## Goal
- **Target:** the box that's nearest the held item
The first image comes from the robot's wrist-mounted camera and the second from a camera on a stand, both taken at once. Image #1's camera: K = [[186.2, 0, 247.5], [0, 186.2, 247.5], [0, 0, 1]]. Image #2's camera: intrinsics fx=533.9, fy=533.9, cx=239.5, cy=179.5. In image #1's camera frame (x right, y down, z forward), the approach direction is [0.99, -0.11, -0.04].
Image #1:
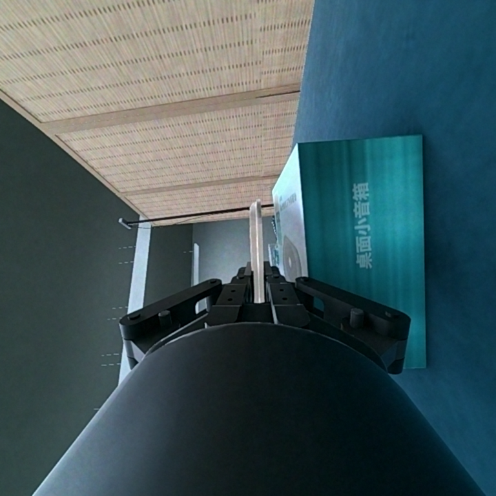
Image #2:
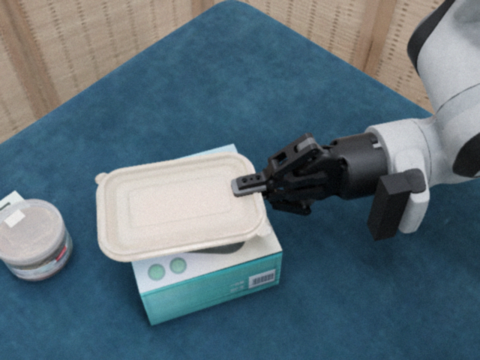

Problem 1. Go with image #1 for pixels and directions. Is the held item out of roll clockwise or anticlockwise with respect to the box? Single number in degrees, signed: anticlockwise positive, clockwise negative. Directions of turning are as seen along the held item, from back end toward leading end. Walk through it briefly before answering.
Across its leading end, its midline runs from [259, 199] to [262, 299]
Matched to the box, that would run from [259, 199] to [263, 303]
So it's rolled about 9° clockwise
Answer: -9
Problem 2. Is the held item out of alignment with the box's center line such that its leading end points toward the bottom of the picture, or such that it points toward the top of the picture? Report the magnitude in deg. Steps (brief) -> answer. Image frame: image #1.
Leading end at [261, 253]
10 mm back along its center line: [253, 253]
If it were straight, that would be at [253, 253]
The difference has a component of 0.6 px toward the top of the picture
At about 0.8 px/mm, that's 0.6 / 0.8 = 0.7 mm
Its back end leans asin(0.7 / 10) = 4° that way, so its leading end points toward the bottom of the picture
Answer: down, 4°
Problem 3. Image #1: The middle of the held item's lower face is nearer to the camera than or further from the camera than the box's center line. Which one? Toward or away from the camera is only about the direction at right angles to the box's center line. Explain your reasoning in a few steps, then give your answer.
Image #1: leading end at [261, 253], box at [286, 249]
Image #2: leading end at [179, 203], box at [191, 212]
Let g be the gap along the axis, d the offset away from image #1's camera, and s the offset downward in image #1
s ≈ 0.4 mm
In image #1 it looks 30.8 mm out along the axis: 0.99 g + 0.16 d = 30.8
In image #2 it looks -12.4 mm across the axis (right is positive): -0.94 d + 0.35 s = -12.4
Solving: g = 29.0 mm, d = 13.3 mm
Answer: further
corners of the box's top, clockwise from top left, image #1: [296, 141], [315, 370], [282, 293], [272, 190]
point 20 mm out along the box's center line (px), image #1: [269, 251]
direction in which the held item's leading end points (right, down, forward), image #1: [1.00, -0.04, -0.06]
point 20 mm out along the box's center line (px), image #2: [190, 203]
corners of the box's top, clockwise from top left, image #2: [107, 176], [234, 143], [283, 250], [140, 296]
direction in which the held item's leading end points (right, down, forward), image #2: [0.02, 0.62, 0.78]
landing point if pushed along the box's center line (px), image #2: [181, 216]
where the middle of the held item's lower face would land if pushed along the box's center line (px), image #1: [284, 250]
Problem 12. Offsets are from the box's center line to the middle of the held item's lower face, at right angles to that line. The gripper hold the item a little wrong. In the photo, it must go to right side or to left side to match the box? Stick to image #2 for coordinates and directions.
Right side
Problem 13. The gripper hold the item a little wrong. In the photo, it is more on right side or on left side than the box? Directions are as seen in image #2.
Left side
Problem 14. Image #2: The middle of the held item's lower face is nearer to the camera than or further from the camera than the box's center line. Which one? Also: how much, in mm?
nearer, 4.8 mm
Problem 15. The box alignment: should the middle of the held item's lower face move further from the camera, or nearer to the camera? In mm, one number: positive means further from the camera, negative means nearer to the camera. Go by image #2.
4.8
